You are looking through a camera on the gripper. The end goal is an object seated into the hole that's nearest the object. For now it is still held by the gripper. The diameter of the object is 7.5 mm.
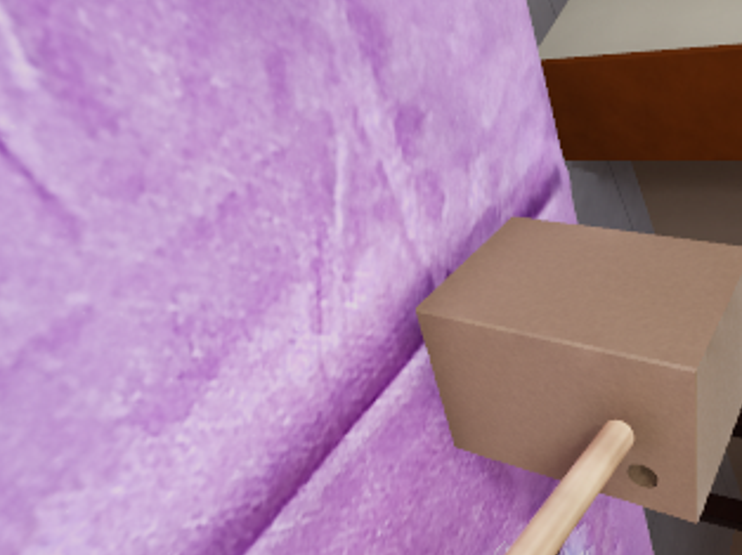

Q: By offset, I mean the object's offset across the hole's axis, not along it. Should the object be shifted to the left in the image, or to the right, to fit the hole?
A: It should be shifted to the right.
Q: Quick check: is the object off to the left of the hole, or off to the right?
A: It's off to the left.
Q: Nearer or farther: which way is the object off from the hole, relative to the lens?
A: Nearer
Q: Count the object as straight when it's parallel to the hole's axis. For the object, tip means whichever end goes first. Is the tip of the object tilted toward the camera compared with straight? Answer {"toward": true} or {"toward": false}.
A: {"toward": false}
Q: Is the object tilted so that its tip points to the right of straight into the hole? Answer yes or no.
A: yes
